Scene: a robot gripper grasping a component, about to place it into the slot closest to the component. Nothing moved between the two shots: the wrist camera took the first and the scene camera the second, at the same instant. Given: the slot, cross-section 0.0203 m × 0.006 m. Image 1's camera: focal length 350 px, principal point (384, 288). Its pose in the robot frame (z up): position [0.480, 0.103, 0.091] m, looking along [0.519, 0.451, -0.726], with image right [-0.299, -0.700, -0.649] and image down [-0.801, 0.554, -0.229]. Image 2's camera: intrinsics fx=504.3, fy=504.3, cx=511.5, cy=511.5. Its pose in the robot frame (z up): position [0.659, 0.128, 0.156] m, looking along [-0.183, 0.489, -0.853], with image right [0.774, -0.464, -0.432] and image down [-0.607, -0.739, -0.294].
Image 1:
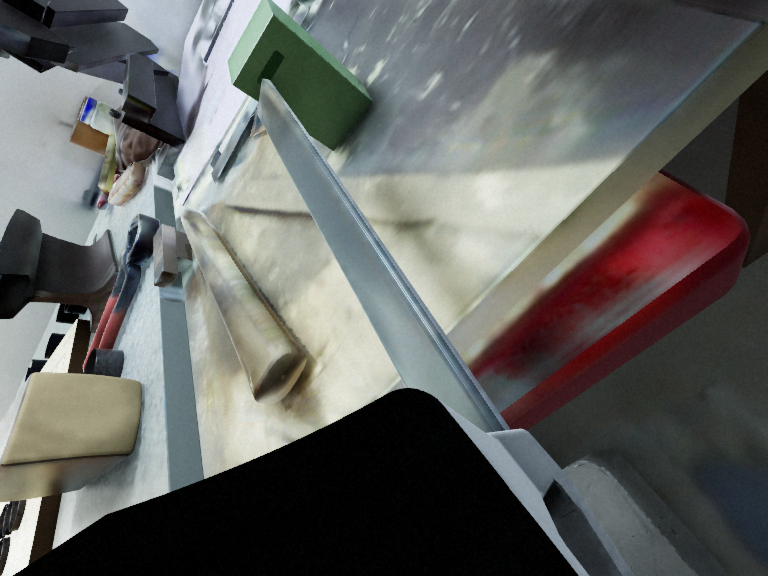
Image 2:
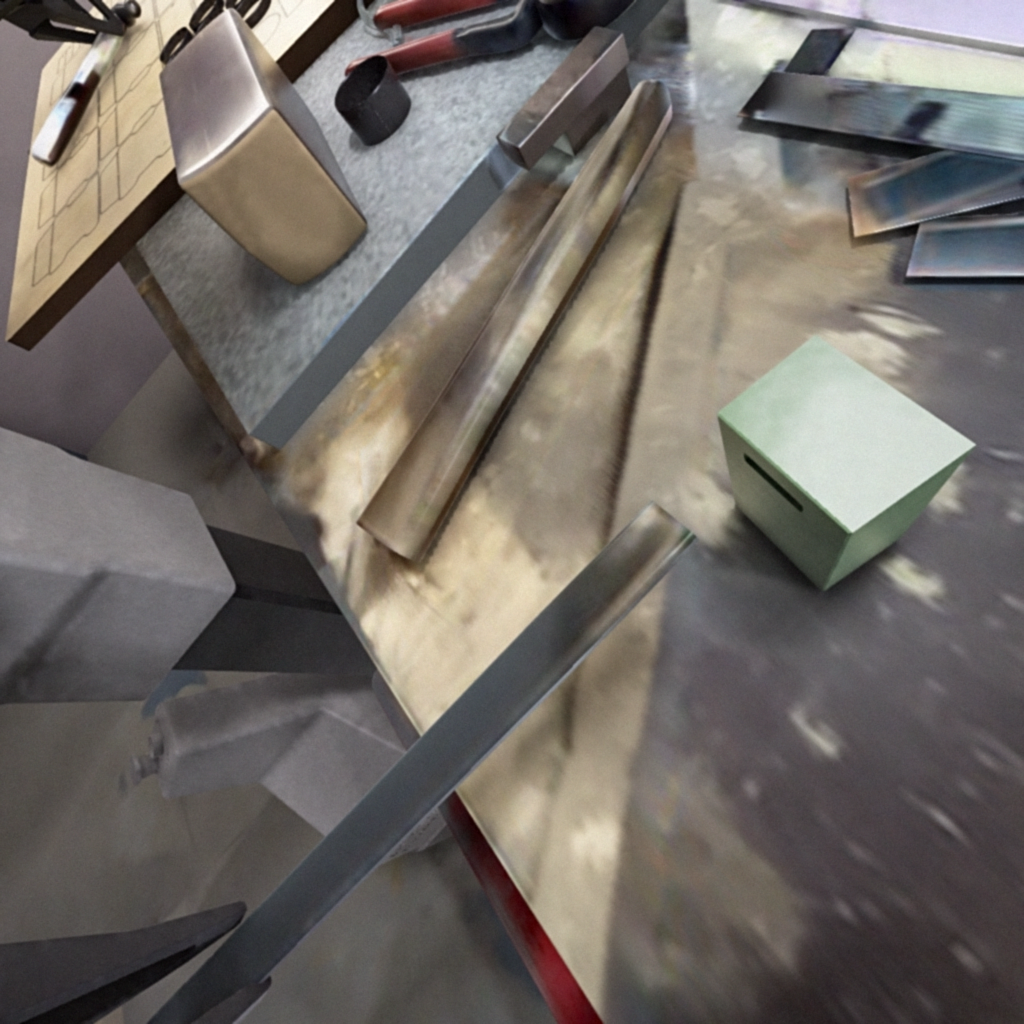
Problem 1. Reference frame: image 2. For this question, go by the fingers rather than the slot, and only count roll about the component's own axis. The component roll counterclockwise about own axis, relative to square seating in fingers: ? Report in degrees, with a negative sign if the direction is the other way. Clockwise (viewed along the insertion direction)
23
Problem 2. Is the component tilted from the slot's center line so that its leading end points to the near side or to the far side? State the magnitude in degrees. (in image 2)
Near side, 1°
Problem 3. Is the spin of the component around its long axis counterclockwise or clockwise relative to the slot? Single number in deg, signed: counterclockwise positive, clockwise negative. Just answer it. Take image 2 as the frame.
20
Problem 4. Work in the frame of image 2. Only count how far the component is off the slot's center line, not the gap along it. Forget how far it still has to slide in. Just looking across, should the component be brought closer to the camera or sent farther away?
farther away
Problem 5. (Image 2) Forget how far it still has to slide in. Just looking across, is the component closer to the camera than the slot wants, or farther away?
closer
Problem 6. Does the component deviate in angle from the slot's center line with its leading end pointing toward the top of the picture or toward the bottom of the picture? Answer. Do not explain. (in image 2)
Up
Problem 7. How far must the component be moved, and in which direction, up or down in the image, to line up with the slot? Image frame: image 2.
8 mm down
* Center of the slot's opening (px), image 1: (270, 69)
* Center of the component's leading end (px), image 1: (263, 97)
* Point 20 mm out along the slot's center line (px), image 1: (276, 87)
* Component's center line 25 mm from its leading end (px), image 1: (277, 120)
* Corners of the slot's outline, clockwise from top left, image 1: (275, 49), (285, 56), (265, 88), (255, 81)
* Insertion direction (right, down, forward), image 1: [-0.32, -0.78, 0.53]
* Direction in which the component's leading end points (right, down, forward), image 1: [-0.44, -0.71, 0.54]
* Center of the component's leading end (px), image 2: (674, 518)
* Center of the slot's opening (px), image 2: (772, 482)
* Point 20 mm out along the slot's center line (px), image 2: (707, 530)
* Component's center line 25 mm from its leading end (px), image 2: (608, 585)
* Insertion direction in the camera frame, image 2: [0.76, -0.63, -0.17]
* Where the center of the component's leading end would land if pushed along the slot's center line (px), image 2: (752, 458)
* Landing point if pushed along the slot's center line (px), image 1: (257, 75)
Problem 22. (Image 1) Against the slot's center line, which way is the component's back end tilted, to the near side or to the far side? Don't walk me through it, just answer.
Near side
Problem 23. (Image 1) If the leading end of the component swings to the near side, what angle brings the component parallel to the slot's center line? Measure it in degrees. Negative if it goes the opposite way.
3
